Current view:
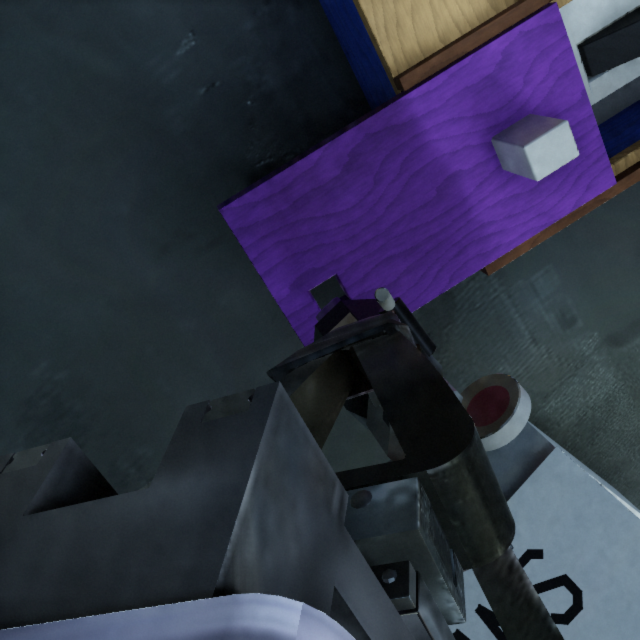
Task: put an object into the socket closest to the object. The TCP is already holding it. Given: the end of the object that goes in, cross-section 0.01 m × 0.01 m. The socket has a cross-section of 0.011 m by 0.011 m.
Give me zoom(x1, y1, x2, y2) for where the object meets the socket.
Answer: zoom(260, 220, 390, 350)
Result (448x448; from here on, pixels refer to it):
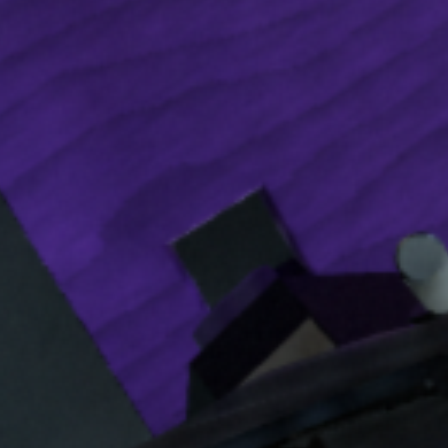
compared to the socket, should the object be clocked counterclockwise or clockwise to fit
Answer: clockwise
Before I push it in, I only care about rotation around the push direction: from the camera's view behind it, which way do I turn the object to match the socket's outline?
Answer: Clockwise
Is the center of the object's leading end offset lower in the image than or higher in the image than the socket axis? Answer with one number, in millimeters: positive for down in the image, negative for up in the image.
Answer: -1.7
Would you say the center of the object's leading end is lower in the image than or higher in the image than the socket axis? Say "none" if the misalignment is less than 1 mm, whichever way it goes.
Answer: higher
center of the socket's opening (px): x=242, y=259
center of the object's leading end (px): x=249, y=317
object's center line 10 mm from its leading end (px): x=279, y=354
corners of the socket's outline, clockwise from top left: x=169, y=245, x=264, y=186, x=313, y=274, x=220, y=331
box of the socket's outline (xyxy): [169, 186, 313, 331]
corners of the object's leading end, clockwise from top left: x=192, y=320, x=252, y=262, x=305, y=315, x=245, y=372
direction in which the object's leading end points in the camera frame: [-0.27, -0.35, 0.90]
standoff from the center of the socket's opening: 21.2 mm
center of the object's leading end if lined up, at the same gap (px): x=301, y=328
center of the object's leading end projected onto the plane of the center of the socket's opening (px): x=193, y=249
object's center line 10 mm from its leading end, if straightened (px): x=278, y=354
